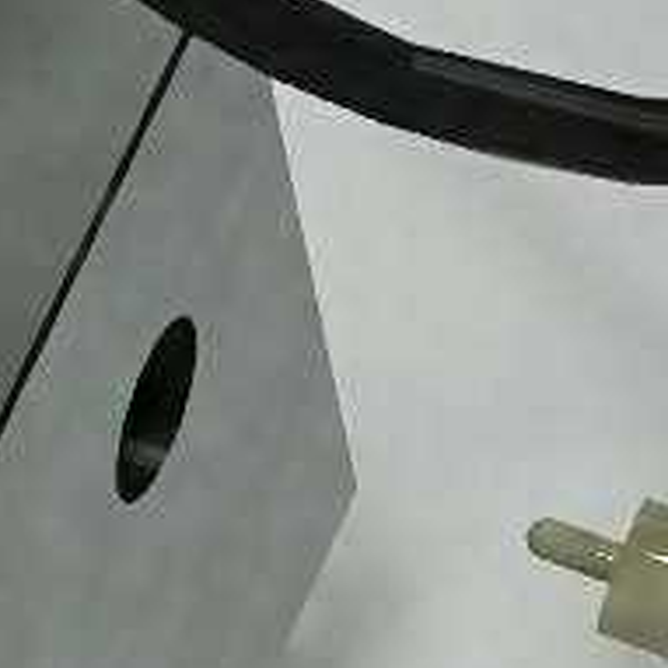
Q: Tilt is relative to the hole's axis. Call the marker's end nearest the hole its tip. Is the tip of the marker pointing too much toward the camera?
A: Yes
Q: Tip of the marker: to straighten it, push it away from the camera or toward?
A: Away
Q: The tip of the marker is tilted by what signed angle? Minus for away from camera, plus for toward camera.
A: +7.8°
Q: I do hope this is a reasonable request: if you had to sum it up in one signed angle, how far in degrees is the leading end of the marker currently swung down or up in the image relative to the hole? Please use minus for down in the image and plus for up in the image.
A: +2.3°
